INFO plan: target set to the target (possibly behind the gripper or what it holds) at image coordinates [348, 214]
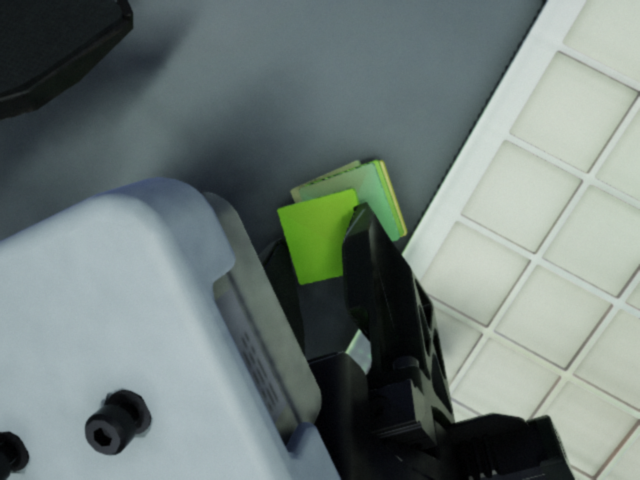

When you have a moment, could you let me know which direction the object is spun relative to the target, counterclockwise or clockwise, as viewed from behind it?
Clockwise

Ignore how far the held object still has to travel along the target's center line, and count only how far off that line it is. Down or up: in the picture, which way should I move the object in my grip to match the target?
up

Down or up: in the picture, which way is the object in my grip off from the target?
down

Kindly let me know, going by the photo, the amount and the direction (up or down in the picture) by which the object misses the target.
Down, 7 mm

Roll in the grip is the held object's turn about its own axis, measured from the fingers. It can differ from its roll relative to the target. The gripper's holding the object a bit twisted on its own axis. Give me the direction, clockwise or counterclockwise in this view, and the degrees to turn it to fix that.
Counterclockwise, 6°

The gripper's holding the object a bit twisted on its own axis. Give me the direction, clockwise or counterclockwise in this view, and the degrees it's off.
Clockwise, 6°

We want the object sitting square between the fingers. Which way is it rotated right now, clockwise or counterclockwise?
Right now it's rotated clockwise, by 6°.

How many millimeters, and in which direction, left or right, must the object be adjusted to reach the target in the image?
6 mm, right

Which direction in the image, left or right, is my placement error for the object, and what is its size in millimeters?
Left, 6 mm

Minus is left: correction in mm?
6 mm
